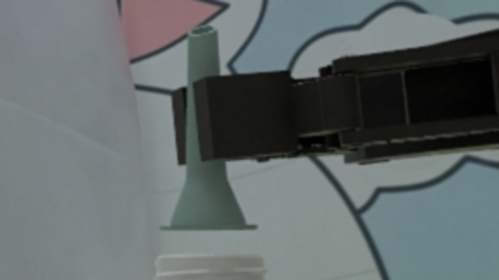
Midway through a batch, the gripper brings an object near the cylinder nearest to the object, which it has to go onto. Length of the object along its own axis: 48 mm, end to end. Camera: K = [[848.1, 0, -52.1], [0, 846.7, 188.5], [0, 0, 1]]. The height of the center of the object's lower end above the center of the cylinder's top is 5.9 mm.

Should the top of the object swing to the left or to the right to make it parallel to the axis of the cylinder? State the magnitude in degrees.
left, 0.8 degrees
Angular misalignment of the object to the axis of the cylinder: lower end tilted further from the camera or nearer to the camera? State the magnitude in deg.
further, 5.5 degrees
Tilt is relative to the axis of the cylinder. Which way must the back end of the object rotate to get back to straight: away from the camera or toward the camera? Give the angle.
Away from the camera, 5.5°
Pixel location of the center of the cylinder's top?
(209,255)
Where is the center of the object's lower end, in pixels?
(207,229)
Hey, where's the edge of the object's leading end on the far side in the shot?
(207,229)
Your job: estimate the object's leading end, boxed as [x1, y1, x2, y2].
[159, 228, 257, 230]
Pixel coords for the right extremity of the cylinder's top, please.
(264,254)
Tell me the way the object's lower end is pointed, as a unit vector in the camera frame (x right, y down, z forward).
[0.01, 1.00, -0.04]
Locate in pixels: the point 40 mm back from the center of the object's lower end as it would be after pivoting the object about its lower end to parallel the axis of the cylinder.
(200,61)
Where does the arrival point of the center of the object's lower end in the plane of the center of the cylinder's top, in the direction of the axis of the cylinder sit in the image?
(208,255)
